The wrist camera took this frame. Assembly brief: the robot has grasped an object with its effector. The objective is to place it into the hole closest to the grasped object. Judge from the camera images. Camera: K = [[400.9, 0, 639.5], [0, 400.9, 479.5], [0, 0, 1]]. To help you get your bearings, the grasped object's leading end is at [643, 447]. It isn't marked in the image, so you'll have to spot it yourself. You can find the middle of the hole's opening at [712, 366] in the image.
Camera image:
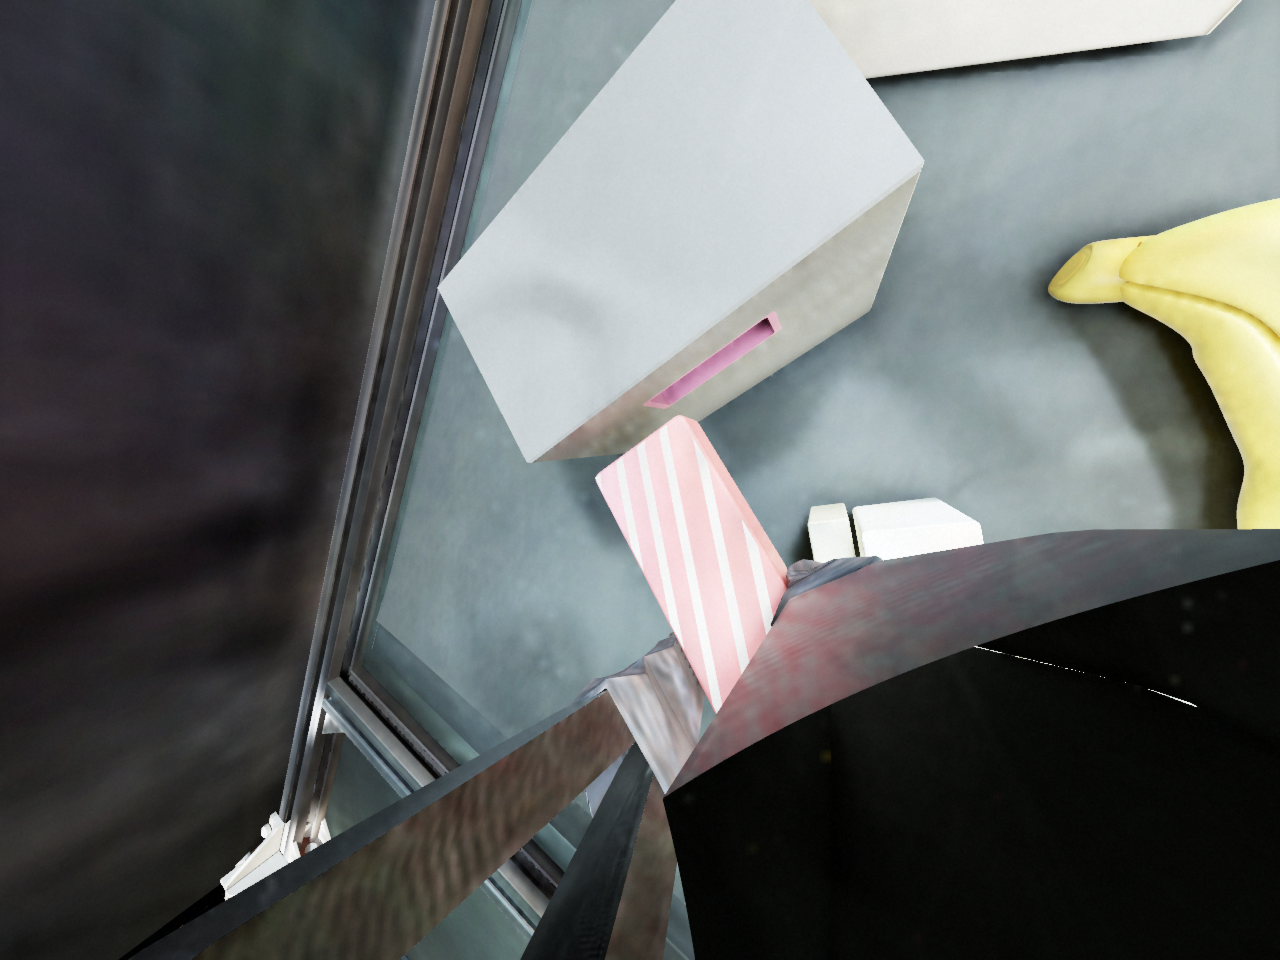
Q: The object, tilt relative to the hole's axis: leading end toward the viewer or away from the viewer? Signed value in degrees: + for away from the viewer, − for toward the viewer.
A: +7
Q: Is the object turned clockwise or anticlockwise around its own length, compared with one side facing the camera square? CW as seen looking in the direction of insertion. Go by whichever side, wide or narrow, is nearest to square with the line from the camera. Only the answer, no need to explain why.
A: Anticlockwise
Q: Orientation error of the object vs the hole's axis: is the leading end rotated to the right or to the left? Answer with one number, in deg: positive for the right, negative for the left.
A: -1
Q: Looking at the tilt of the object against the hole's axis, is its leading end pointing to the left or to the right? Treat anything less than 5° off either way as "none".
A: none
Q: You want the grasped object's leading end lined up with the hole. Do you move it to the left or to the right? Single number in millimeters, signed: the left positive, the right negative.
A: -21.9
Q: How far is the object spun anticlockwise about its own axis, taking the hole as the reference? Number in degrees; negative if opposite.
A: -1
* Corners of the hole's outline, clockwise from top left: [648, 401], [767, 316], [775, 332], [670, 405]
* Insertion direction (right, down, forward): [-0.48, -0.87, 0.12]
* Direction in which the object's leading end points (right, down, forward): [-0.47, -0.85, 0.23]
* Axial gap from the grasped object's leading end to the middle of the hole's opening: 8.4 mm
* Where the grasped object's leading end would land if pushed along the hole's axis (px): [625, 415]
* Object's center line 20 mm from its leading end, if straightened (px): [687, 526]
